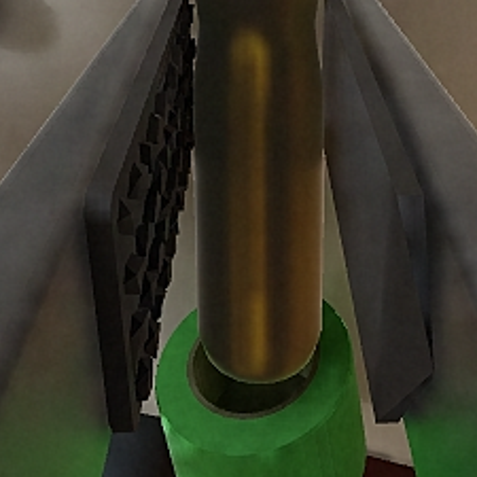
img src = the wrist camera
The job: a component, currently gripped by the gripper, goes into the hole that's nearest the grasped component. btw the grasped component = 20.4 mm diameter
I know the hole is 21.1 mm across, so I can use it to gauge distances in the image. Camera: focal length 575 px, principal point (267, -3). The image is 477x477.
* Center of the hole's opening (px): (253, 354)
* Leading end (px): (259, 348)
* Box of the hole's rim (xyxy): [192, 306, 314, 413]
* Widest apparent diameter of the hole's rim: 126 px
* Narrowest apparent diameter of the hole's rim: 102 px
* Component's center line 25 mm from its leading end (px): (258, 208)
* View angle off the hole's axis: 44°
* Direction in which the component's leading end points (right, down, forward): [0.01, 0.99, 0.16]
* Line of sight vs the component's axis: 50°
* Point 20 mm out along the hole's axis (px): (233, 256)
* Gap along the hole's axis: 0.32 cm
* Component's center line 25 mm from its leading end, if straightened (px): (234, 219)
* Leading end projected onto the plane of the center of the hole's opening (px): (262, 363)
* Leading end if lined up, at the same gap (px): (250, 340)
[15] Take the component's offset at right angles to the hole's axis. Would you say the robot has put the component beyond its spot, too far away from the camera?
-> No
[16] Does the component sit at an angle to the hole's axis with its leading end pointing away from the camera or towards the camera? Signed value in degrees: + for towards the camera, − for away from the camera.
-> 5
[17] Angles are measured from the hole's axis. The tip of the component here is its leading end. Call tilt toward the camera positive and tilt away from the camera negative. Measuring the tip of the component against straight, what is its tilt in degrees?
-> +5°
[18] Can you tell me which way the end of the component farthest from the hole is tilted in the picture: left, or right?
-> Right
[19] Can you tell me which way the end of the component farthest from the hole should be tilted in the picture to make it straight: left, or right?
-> Left
